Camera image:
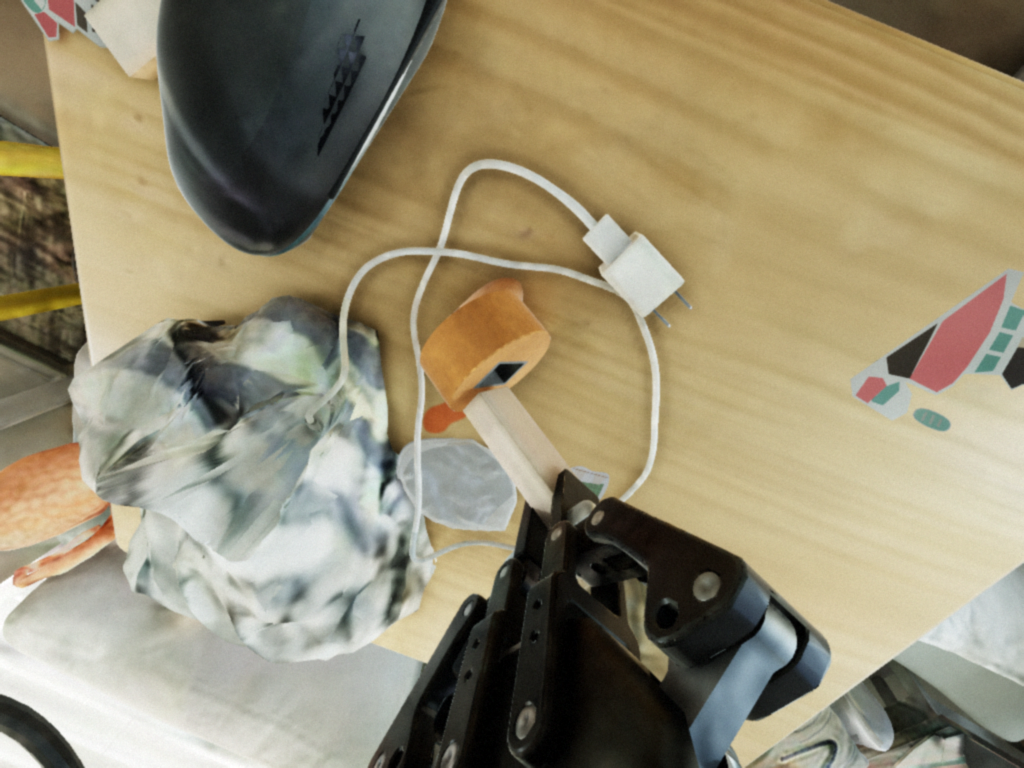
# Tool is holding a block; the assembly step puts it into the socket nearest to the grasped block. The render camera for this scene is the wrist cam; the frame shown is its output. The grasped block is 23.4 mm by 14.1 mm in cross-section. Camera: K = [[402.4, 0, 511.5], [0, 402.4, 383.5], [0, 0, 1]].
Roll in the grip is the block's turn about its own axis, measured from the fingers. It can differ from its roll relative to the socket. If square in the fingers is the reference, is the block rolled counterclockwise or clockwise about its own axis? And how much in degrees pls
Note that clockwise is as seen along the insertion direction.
counterclockwise, 7.9°

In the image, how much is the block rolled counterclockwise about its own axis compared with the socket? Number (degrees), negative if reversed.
+6.1

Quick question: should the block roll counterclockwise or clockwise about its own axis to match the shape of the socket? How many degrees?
clockwise, 6.1°

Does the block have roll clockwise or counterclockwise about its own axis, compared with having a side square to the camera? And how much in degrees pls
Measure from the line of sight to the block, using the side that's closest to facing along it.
counterclockwise, 34.7°

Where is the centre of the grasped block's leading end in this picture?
x=485, y=397

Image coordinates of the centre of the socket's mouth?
x=502, y=374

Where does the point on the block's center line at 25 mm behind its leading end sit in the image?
x=516, y=439

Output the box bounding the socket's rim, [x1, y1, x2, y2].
[477, 363, 524, 386]

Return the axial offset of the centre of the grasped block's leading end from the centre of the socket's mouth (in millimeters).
4.8 mm

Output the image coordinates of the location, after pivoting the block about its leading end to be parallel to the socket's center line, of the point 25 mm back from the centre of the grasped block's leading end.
x=516, y=439

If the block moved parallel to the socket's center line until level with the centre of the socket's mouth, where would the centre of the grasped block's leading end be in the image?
x=479, y=390
